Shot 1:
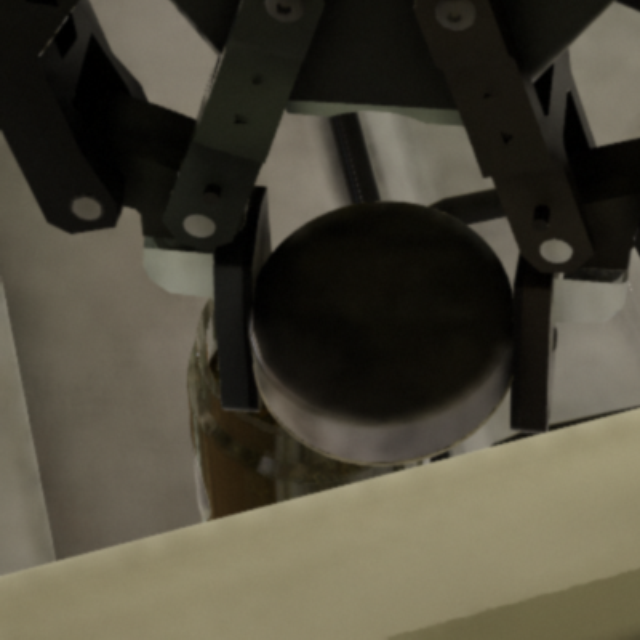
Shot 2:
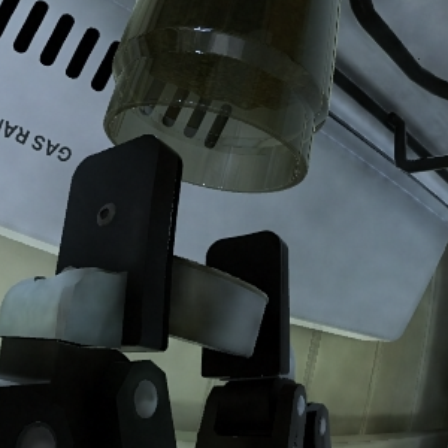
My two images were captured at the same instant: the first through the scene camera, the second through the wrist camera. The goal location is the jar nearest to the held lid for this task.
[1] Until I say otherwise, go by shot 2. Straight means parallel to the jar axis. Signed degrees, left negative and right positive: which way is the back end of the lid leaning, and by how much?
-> -3°

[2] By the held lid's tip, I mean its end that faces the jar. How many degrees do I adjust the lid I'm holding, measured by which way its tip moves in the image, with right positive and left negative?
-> -3°

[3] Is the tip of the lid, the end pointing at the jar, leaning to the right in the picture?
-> Yes

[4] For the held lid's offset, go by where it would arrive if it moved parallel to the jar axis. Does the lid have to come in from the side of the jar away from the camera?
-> Yes

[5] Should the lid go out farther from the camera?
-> No

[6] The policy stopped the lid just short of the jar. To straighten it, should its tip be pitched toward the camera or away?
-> Its tip should be pitched toward the camera.
